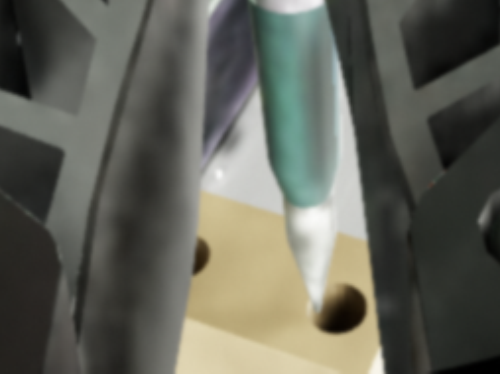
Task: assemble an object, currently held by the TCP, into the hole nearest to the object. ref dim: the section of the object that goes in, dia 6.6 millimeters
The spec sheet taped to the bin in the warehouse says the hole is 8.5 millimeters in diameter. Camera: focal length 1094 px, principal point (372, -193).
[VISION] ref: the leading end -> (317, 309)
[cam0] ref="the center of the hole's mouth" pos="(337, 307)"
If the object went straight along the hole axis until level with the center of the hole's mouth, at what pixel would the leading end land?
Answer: (317, 319)

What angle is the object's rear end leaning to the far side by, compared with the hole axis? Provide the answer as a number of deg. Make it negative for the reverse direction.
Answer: 1

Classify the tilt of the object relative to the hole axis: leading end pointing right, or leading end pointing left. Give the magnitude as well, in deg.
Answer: right, 1°

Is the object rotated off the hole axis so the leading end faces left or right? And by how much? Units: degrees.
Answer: right, 1°

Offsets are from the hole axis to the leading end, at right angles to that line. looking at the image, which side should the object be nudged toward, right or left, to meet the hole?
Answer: right

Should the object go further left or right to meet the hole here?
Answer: right

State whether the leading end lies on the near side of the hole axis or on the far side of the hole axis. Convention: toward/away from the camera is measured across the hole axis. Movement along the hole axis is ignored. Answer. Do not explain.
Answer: near side

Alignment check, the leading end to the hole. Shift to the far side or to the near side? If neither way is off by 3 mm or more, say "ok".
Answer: ok

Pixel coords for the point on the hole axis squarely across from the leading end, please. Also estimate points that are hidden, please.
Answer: (336, 297)

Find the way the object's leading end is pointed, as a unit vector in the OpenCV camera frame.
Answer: [0.03, 0.90, 0.43]

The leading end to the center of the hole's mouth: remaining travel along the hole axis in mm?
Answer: 2.0 mm

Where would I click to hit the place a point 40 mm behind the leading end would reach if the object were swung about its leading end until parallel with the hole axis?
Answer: (304, 84)

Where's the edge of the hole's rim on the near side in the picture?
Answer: (338, 334)
